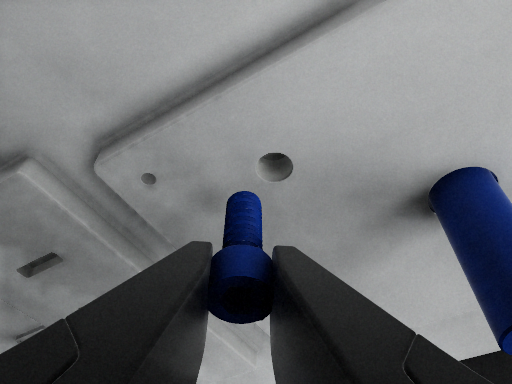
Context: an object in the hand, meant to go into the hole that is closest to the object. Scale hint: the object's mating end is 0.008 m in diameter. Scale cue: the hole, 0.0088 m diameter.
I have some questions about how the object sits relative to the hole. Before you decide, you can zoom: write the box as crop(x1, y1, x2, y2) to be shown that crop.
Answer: crop(120, 110, 340, 330)
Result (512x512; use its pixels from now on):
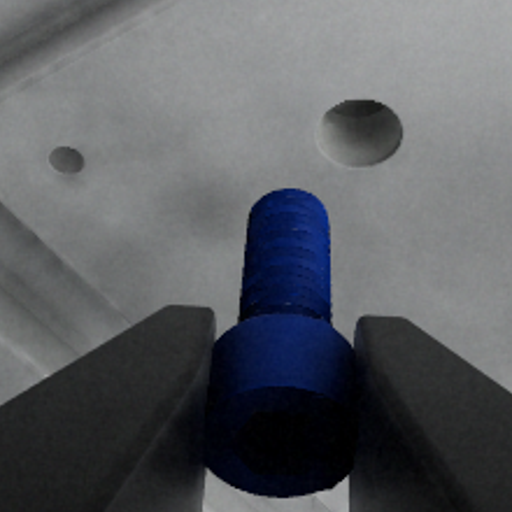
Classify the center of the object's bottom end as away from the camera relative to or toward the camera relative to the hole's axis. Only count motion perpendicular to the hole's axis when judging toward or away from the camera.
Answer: Away
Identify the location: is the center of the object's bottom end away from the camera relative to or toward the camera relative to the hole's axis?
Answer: Away
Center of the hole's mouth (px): (359, 135)
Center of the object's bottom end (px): (288, 221)
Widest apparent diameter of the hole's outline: 84 px
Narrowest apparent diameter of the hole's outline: 67 px
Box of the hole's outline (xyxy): [317, 100, 401, 167]
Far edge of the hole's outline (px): (358, 168)
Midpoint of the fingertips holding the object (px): (297, 347)
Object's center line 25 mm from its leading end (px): (281, 413)
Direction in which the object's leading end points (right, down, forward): [0.00, -0.56, 0.83]
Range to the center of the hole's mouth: 10.3 cm
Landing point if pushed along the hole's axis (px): (291, 150)
